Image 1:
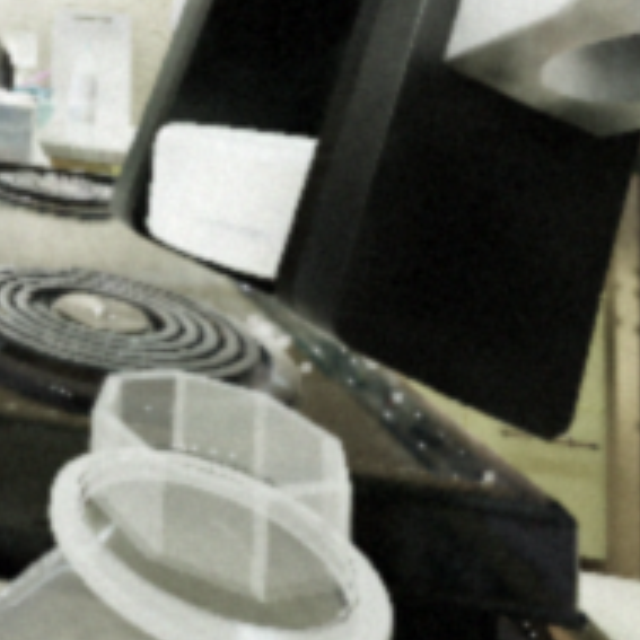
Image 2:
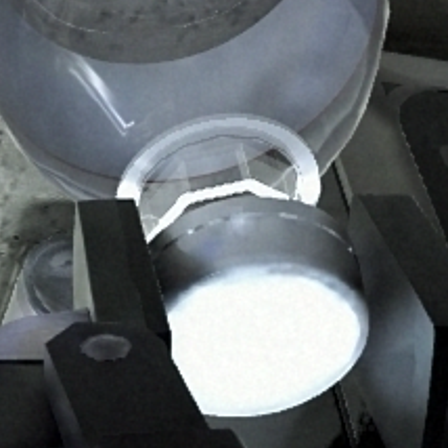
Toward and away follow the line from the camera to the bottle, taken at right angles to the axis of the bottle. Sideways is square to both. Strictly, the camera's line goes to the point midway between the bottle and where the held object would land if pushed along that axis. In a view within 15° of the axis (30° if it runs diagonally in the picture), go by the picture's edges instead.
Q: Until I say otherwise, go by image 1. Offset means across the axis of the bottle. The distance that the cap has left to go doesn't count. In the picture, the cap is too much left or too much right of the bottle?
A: Too much right
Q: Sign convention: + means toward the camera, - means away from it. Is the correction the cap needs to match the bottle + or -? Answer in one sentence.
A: The correction is +.
